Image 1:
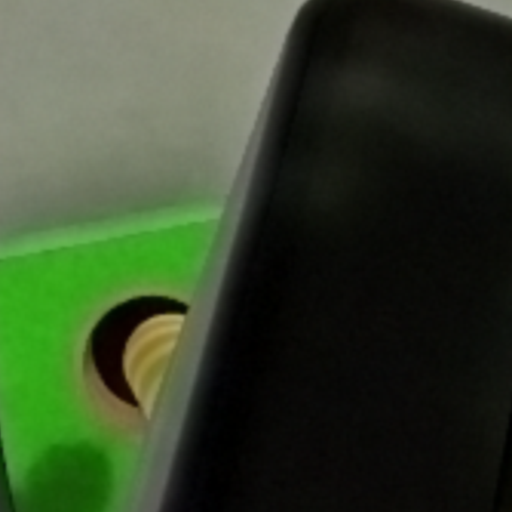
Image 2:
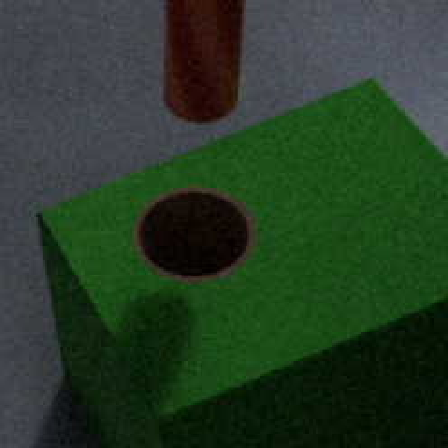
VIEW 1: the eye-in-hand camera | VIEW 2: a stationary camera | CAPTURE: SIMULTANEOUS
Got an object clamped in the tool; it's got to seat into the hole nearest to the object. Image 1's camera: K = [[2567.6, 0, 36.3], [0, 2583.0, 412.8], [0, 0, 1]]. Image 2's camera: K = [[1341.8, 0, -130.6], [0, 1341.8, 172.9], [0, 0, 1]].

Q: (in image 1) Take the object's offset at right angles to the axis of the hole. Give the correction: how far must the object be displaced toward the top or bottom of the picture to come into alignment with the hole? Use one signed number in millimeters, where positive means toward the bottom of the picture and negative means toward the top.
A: +2.8 mm
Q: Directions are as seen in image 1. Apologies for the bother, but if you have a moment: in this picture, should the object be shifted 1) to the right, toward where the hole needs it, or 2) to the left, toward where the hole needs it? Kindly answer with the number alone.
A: 2
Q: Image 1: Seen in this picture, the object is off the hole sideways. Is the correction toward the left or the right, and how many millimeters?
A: Toward the left, 2.1 mm
